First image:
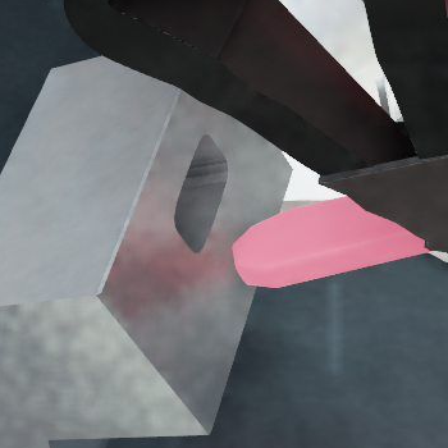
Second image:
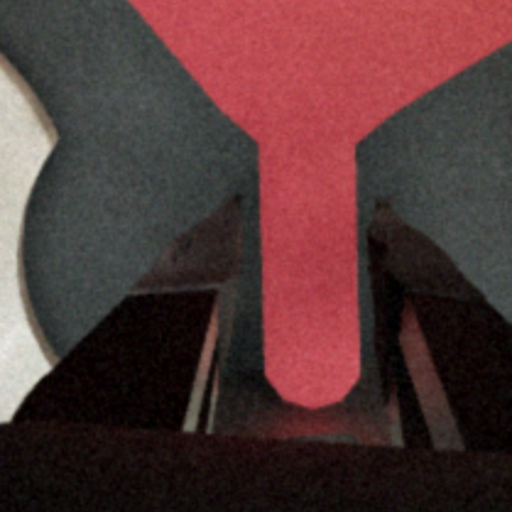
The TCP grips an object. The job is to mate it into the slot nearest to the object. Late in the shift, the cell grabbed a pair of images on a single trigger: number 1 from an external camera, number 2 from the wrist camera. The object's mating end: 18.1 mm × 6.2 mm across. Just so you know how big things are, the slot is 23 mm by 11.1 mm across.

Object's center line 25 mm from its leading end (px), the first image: [365, 231]
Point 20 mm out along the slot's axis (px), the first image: [303, 176]
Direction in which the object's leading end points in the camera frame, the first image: [-0.70, 0.19, 0.69]
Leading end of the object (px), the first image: [242, 254]
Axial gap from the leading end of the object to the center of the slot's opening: 1.6 mm

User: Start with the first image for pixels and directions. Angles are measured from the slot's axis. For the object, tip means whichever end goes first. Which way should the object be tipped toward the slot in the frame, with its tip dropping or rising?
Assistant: rising
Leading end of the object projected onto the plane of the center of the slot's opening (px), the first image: [234, 255]
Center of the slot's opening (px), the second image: [303, 459]
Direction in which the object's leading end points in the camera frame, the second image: [-0.10, 0.57, 0.82]
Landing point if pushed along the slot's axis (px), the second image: [309, 400]

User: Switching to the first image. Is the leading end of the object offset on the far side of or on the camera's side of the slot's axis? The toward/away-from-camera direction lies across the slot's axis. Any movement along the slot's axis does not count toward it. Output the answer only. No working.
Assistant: Far side

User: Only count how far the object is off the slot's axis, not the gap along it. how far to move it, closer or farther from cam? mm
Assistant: closer, 7.8 mm
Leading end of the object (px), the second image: [309, 395]
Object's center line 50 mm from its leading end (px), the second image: [320, 218]
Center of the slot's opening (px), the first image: [202, 193]

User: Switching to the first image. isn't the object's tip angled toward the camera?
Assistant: no

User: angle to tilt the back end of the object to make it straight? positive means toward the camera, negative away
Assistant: -3°

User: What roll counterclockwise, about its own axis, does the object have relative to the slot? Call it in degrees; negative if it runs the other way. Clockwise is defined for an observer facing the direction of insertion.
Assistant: -9

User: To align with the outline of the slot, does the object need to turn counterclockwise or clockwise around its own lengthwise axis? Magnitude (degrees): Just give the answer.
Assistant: Counterclockwise, 9 deg
